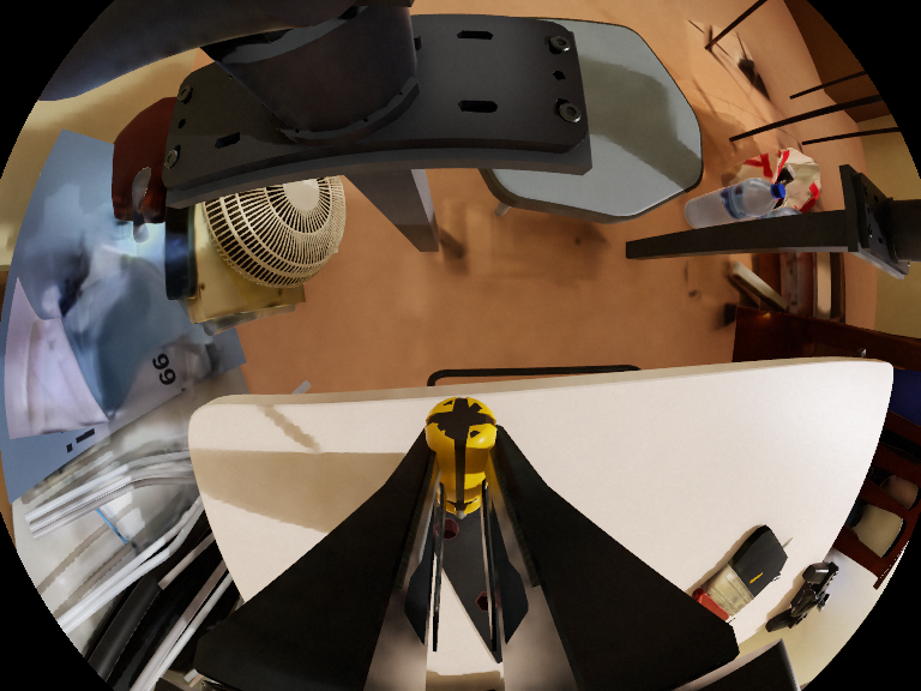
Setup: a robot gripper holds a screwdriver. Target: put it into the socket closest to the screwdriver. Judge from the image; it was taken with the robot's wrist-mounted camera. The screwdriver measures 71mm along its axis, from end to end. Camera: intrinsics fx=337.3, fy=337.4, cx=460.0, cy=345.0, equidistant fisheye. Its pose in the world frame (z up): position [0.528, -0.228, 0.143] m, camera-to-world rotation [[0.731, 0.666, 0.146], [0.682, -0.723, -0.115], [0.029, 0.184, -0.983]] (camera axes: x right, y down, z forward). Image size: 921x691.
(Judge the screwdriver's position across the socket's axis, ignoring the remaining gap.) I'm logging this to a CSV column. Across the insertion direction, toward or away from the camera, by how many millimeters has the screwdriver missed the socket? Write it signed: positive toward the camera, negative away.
-5.2
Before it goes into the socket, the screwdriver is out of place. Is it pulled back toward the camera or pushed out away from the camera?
Pushed out
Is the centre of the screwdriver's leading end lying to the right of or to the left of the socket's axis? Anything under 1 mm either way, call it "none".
right
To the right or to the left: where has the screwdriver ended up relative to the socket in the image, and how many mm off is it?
To the right, 5.7 mm
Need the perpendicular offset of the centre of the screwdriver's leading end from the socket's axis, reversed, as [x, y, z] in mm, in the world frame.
[-2.2, -5.8, 4.6]
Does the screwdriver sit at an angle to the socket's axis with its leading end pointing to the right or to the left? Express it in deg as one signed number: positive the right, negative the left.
1
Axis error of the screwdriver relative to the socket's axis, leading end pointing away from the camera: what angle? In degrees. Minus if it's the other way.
2
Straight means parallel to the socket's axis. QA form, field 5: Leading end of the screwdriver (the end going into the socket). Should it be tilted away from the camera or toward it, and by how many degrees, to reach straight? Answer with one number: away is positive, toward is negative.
-2°
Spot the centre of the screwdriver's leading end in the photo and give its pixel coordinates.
(460, 515)
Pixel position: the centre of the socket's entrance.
(447, 528)
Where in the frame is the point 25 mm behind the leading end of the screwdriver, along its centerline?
(460, 493)
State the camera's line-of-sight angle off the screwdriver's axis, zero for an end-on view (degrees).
18
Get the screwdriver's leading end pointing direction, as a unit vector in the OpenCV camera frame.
[0.00, 0.73, 0.68]
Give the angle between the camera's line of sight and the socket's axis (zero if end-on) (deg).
18
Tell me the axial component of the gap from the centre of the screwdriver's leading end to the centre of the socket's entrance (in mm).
1.7
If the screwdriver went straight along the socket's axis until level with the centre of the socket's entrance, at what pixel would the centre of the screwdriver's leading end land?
(460, 516)
